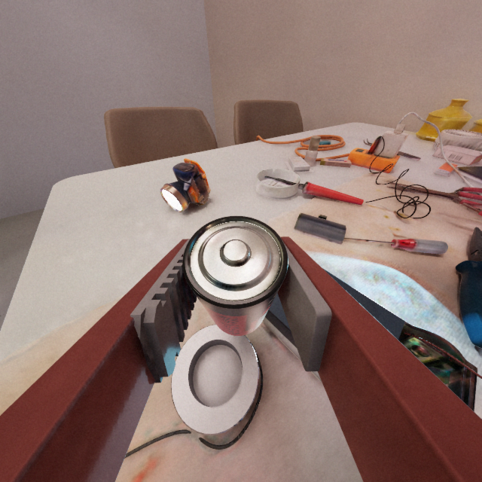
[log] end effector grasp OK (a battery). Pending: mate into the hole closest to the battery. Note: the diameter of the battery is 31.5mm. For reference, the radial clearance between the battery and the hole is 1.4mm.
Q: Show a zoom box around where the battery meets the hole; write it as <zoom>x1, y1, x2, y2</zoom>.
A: <zoom>80, 192, 370, 482</zoom>
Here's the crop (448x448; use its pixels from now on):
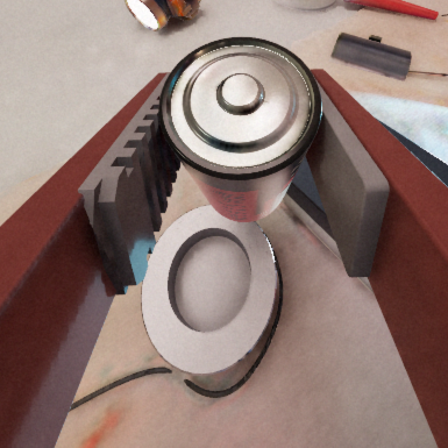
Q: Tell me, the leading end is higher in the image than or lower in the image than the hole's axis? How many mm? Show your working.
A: Leading end at (245, 174), hole at (209, 274)
Gap along the axis ≈ 39.3 mm
Pushed straight in, it lands at (246, 210)
Its miss has a component of 63.5 px up in the image
Scale that way ≈ 2.58 px/mm
Offset = 63.5 / 2.58 = 24.6 mm
=> higher, 24.6 mm
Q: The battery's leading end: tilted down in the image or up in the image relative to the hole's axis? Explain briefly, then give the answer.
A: Leading end at (245, 174)
50 mm back along its center line: (241, 112)
If it were straight, that would be at (241, 82)
The difference has a component of 27.8 px down in the image
At about 3.36 px/mm, that's 27.8 / 3.36 = 8.3 mm
Its tail end leans asin(8.3 / 50) = 10° that way, so its leading end points up in the image
=> up
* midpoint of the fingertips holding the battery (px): (242, 103)
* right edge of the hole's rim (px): (251, 274)
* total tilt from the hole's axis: 10 degrees
